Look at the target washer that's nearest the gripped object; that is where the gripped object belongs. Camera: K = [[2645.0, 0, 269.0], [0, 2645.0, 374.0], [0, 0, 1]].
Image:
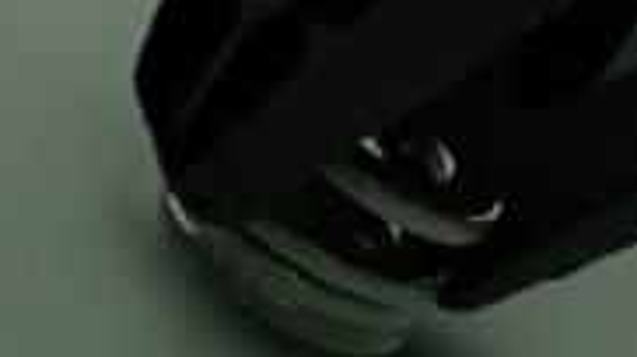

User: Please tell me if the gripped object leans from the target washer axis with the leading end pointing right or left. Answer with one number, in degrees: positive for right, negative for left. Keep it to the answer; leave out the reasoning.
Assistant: -5
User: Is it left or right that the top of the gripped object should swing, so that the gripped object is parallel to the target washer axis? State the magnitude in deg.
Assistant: left, 5°
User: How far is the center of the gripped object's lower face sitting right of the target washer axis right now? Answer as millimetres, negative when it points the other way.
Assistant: +0.4
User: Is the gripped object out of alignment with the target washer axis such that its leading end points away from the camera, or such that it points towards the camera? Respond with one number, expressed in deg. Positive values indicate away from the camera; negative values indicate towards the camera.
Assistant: +3
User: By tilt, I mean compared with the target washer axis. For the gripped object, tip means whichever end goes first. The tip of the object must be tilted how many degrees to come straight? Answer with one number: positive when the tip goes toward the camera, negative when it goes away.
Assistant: +3°
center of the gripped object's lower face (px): (368, 144)
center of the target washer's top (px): (329, 194)
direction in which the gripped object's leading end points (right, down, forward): [-0.56, 0.70, 0.44]
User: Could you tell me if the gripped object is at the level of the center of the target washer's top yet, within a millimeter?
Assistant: no
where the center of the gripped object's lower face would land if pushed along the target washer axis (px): (332, 200)
